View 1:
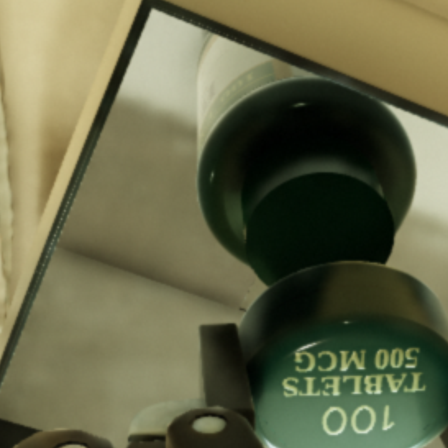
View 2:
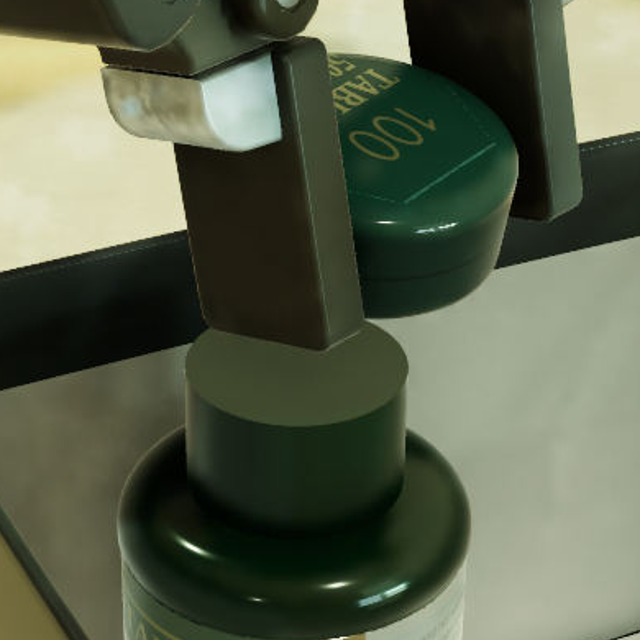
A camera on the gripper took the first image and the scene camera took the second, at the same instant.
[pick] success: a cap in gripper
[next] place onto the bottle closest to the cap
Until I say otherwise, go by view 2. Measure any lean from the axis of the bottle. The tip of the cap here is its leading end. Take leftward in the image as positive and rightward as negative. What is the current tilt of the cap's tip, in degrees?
7°

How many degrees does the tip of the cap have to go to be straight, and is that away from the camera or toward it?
7°, toward the camera

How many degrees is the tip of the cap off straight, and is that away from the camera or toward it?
7°, away from the camera

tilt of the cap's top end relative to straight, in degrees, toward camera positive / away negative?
+7°

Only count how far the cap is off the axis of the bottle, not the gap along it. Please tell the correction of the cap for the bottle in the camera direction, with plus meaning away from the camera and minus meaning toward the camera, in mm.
+3.7 mm

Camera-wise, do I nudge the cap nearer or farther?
farther

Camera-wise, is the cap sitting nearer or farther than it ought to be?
nearer

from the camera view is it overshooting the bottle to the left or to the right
to the right

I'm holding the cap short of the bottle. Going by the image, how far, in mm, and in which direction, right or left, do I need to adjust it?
6.9 mm, left

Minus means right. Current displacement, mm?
-6.9 mm
